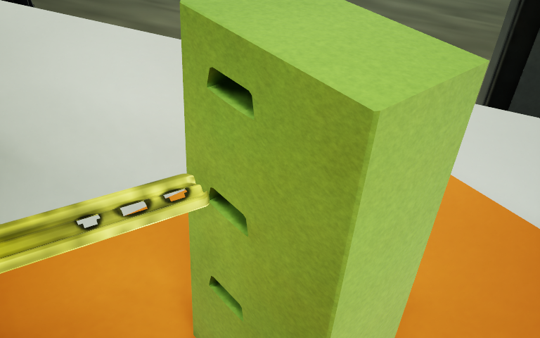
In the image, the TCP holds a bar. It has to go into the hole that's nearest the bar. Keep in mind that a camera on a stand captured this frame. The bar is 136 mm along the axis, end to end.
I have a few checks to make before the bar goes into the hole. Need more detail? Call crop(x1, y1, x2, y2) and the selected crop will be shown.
crop(10, 18, 330, 338)
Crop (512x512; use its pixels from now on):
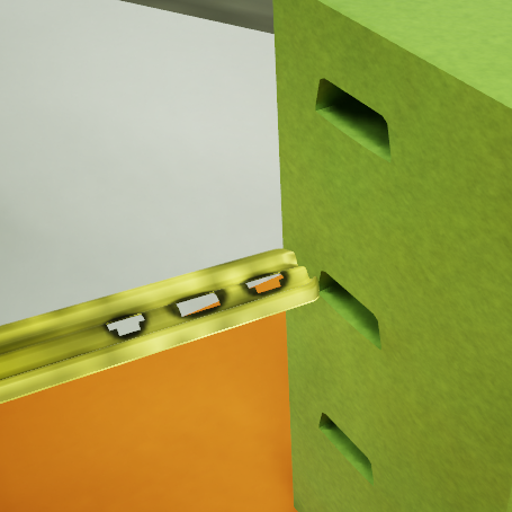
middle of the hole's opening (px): (348, 307)
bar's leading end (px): (304, 269)
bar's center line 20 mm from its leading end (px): (183, 305)
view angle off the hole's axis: 63°
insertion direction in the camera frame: [0.76, -0.36, 0.55]
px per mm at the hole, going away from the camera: 2.7
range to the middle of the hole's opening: 14.6 cm
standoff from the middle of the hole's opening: 8.7 mm
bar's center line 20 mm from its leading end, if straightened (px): (189, 320)
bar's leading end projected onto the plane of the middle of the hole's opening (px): (348, 249)
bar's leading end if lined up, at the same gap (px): (306, 328)
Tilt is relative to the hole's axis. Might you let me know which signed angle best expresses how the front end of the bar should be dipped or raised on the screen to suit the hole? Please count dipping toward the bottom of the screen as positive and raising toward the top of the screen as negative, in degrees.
-7°
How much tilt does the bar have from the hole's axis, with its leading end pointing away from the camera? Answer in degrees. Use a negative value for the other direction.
0
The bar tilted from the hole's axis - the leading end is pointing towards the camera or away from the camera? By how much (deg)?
0°
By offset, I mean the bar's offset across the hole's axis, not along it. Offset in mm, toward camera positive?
9.0 mm
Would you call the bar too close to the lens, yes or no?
Yes
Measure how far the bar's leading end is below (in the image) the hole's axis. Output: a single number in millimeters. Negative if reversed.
-8.8
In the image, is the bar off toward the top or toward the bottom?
Top
